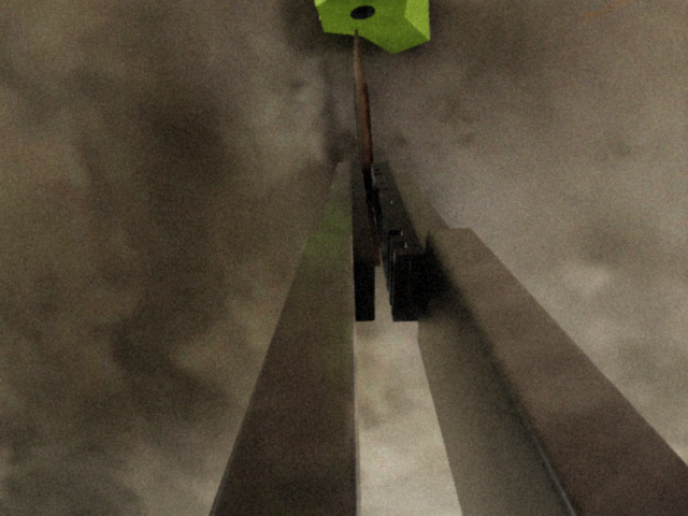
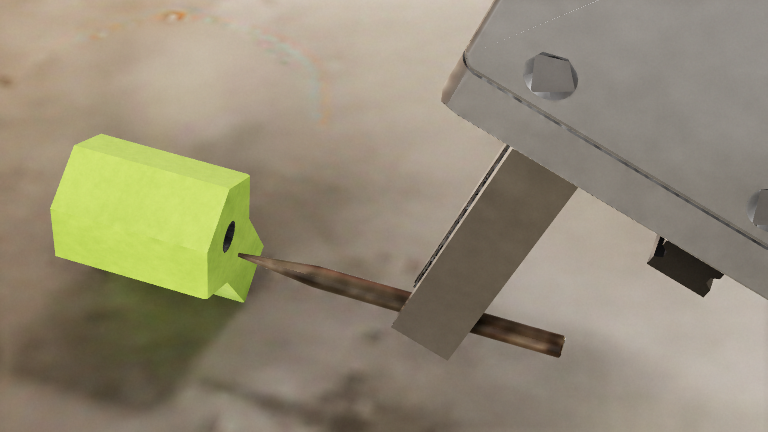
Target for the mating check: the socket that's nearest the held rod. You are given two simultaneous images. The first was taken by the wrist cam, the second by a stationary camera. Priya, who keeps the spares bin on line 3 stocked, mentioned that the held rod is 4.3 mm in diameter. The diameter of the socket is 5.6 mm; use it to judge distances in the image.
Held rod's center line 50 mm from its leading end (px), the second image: (485, 325)
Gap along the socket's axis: 3 mm
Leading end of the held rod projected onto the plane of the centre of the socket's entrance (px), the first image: (355, 18)
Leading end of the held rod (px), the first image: (356, 29)
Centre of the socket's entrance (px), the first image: (362, 12)
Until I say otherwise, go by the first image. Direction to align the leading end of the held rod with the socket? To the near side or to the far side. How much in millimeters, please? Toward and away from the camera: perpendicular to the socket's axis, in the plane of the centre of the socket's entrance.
Near side, 2 mm
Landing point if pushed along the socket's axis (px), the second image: (224, 250)
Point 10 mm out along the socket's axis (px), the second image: (277, 250)
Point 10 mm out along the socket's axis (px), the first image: (366, 55)
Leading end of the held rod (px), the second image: (238, 254)
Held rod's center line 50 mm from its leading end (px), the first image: (370, 216)
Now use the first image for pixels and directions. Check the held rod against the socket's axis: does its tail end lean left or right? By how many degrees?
Left, 1°
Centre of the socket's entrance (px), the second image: (229, 236)
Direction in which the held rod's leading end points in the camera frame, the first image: [-0.09, -0.98, -0.20]
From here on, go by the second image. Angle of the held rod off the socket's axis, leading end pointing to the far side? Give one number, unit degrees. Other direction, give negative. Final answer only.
1
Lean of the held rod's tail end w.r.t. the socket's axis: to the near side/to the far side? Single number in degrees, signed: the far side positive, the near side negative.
-1
